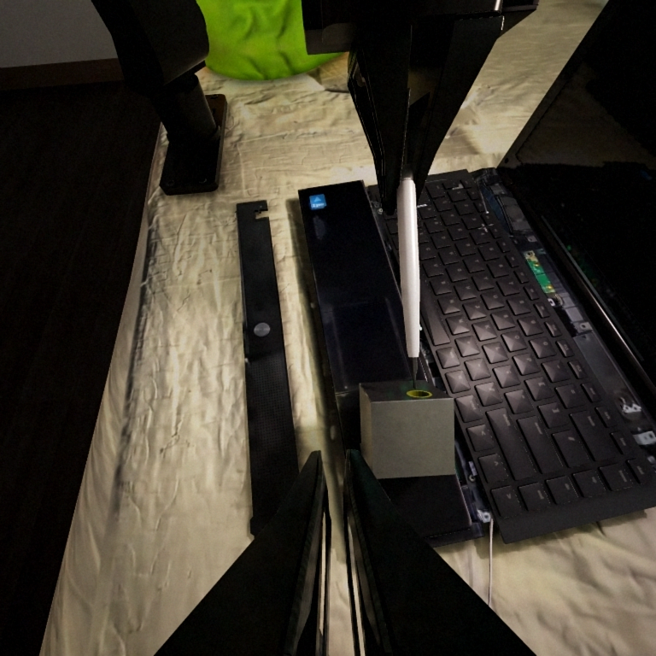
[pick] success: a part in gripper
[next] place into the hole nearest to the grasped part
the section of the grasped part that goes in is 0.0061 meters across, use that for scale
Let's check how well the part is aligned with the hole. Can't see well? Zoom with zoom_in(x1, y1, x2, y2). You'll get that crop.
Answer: zoom_in(360, 330, 460, 430)
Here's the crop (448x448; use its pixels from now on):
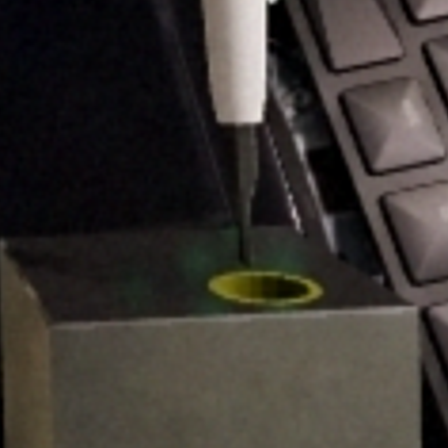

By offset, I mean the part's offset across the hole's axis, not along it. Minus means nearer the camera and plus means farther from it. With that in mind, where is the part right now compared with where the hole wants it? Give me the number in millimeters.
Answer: -3 mm

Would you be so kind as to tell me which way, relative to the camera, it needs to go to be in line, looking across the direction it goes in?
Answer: Away from the camera
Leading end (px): (246, 273)
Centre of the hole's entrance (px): (264, 287)
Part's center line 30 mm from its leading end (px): (235, 35)
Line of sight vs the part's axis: 78.4°
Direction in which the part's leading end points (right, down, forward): [0.04, 1.00, -0.03]
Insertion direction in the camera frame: [0.04, 1.00, 0.05]
